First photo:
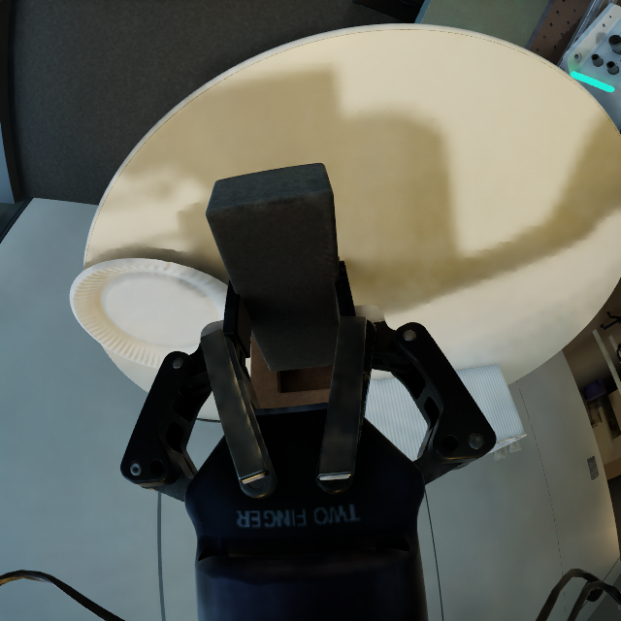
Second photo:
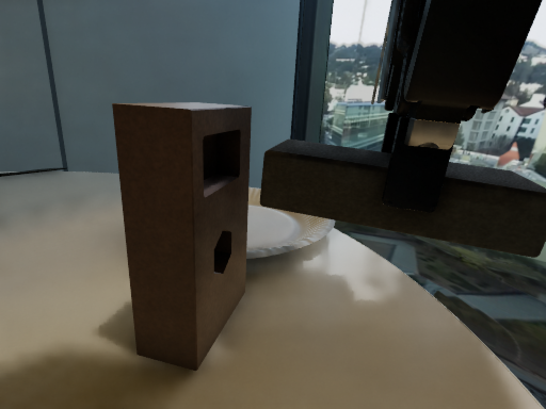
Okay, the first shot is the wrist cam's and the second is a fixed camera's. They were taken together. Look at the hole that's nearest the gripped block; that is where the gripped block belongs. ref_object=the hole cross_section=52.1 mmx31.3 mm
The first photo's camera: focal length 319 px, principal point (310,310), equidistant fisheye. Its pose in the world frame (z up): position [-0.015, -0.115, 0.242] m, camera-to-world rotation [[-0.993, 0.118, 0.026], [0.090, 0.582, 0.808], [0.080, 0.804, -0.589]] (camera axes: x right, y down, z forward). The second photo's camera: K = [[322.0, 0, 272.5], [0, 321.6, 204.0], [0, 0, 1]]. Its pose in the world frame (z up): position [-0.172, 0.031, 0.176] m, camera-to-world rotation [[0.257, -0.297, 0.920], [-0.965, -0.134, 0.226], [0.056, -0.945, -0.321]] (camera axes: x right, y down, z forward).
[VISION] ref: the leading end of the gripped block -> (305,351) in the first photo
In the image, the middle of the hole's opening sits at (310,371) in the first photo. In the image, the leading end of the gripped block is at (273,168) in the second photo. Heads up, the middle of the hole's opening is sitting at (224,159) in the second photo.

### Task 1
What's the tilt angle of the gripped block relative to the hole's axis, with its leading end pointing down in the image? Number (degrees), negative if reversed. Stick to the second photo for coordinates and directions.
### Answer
-3
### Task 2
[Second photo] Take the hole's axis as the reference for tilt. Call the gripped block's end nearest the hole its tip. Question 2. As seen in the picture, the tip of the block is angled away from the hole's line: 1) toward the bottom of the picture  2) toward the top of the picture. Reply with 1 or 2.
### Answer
2
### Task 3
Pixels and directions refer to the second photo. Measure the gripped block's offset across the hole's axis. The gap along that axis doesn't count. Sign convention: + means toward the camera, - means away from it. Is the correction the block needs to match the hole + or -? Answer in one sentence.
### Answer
The correction is +.
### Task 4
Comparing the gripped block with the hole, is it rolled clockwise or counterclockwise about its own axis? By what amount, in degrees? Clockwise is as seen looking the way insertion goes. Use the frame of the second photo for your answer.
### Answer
counterclockwise, 1°
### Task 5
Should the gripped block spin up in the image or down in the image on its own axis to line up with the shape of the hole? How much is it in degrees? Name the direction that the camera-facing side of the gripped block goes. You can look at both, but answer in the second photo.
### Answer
up, 1°
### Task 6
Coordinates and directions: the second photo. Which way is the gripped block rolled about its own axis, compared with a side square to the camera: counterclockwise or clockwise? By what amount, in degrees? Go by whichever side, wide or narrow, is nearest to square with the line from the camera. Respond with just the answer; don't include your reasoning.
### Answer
counterclockwise, 14°
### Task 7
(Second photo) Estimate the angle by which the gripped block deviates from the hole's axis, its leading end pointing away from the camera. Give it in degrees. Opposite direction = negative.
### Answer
-1
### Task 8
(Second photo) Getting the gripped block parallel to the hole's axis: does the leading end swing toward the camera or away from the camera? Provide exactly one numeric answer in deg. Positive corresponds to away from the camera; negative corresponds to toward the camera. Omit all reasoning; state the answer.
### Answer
1
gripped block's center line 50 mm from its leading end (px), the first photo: (294,303)
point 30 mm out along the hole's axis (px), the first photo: (306,352)
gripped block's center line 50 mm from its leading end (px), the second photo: (365,183)
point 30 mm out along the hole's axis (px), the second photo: (275,165)
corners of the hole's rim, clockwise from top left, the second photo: (202,136), (240,128), (239,176), (203,198)
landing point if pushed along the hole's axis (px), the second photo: (224,163)
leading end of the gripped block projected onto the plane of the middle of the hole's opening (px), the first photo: (309,369)
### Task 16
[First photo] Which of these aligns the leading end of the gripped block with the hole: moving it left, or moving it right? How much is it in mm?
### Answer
right, 0.9 mm
